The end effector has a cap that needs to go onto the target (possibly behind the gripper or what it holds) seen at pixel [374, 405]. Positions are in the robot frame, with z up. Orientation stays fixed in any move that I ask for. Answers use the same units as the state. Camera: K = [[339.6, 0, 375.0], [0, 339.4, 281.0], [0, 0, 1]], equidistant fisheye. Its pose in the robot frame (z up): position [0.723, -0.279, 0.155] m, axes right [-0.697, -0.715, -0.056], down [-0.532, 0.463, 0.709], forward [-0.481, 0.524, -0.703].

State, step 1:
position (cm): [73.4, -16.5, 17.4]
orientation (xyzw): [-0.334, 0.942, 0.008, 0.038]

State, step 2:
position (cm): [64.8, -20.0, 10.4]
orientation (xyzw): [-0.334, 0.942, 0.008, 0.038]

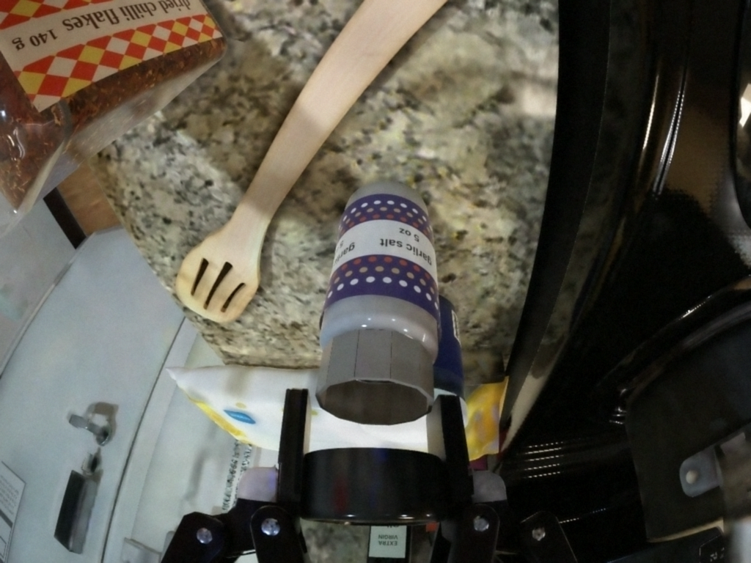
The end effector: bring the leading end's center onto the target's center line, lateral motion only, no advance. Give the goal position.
[65.3, -20.5, 10.4]
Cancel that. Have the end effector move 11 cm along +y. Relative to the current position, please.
[0.0, 11.0, 0.0]
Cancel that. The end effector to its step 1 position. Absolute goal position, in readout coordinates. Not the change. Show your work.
Now at [64.8, -20.0, 10.4]
Move by [8.6, 3.5, 7.0]
x: 64.8 + 8.6 = 73.4
y: -20.0 + 3.5 = -16.5
z: 10.4 + 7.0 = 17.4
Answer: [73.4, -16.5, 17.4]
